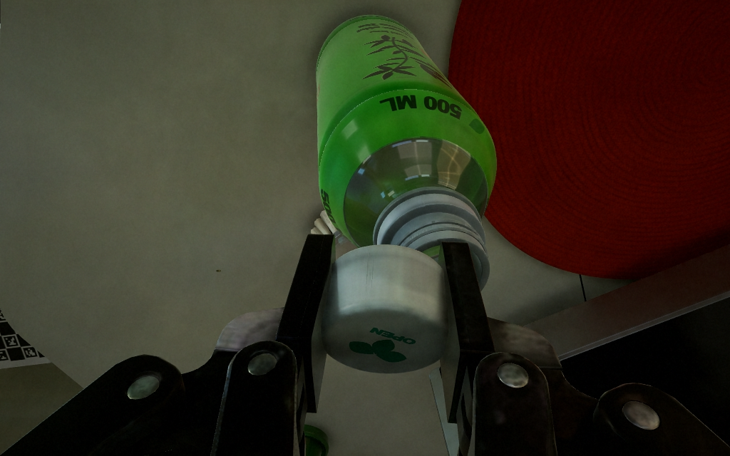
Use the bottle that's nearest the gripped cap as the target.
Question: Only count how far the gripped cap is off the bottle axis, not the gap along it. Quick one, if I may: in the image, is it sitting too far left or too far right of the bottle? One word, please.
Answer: left
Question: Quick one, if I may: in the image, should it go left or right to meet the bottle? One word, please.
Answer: right
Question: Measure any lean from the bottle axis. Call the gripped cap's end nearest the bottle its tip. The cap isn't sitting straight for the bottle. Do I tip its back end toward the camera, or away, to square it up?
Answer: Toward
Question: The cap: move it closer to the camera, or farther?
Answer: Farther
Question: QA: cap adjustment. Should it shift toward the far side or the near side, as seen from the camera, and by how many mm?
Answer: Far side, 8.3 mm
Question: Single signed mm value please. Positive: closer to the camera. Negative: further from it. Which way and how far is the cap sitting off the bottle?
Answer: 8.3
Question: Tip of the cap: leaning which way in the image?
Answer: Right
